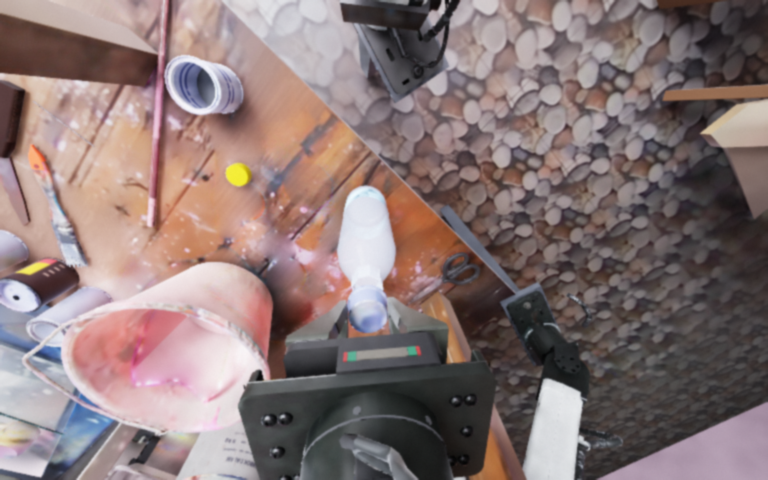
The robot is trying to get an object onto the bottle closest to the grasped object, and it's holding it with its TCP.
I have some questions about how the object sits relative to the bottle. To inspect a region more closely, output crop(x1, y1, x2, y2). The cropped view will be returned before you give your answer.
crop(320, 240, 420, 340)
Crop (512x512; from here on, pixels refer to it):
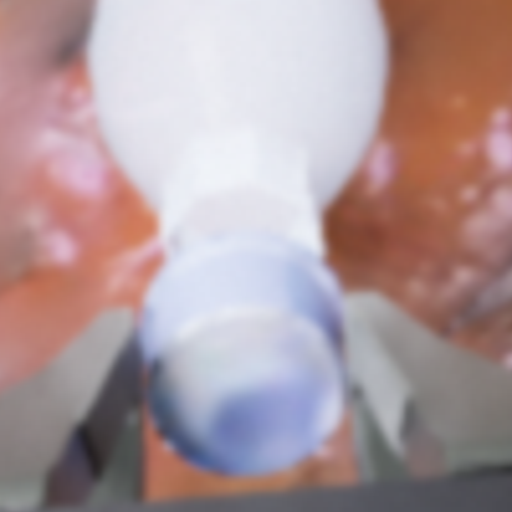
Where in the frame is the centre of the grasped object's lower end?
(244, 321)
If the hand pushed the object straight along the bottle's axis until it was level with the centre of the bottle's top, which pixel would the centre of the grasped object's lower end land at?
(243, 273)
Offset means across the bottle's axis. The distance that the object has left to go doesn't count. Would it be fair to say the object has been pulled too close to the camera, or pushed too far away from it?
pushed
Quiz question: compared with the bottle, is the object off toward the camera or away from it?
Away from it
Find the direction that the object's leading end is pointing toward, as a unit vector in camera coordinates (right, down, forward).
[-0.08, -0.34, 0.94]
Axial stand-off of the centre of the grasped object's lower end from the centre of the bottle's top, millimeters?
12.4 mm
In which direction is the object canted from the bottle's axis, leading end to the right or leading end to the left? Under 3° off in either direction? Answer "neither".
neither
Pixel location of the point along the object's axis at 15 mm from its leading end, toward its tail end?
(247, 376)
